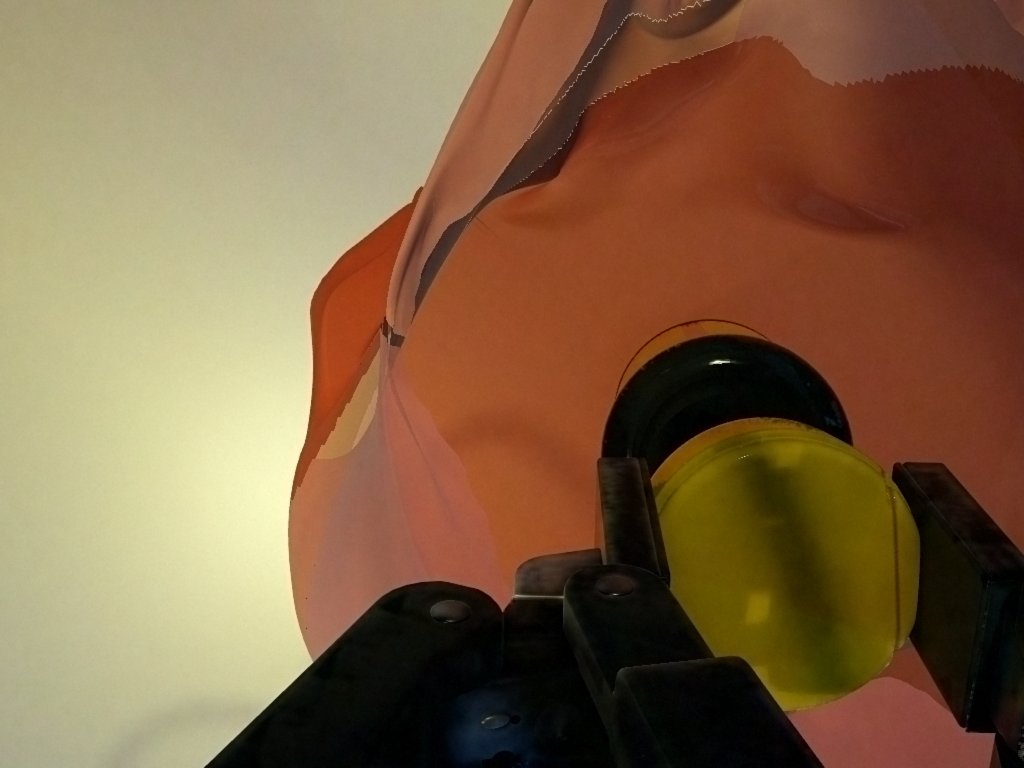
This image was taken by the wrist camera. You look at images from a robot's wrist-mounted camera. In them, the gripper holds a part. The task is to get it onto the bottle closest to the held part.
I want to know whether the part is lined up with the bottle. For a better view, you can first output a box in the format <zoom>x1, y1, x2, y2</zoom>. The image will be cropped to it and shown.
<zoom>500, 248, 1020, 768</zoom>
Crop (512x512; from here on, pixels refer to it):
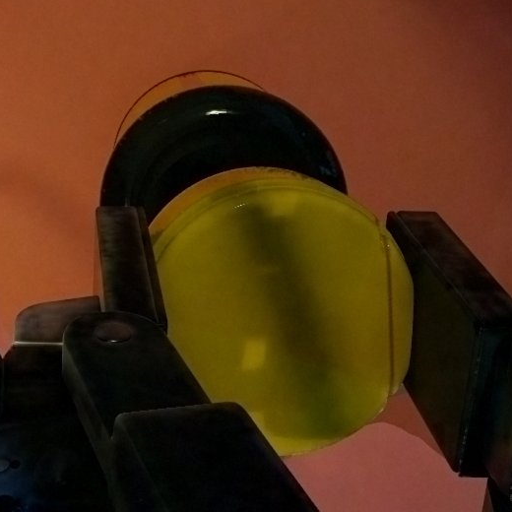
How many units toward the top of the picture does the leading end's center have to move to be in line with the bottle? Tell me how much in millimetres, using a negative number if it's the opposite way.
4
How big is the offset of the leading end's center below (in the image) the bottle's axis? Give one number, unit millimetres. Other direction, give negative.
4
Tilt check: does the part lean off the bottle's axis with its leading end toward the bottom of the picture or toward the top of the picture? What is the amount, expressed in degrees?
up, 2°
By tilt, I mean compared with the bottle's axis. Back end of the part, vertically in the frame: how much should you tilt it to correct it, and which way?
2°, up
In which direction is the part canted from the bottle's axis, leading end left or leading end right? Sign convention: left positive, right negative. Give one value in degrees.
6
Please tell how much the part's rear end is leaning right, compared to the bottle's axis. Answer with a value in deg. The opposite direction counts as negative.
6
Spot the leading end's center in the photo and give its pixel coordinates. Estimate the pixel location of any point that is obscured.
(256, 292)
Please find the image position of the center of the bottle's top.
(231, 233)
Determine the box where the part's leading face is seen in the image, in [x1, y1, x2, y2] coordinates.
[129, 167, 384, 414]
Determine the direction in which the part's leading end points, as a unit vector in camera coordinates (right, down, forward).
[0.02, -0.14, 0.99]
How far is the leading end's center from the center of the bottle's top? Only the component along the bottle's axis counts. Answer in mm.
Unclear from nearly end-on: about 11 to 32 mm. A side view would settle it.
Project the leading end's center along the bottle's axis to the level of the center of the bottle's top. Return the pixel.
(243, 258)
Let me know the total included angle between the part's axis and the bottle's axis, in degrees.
7°
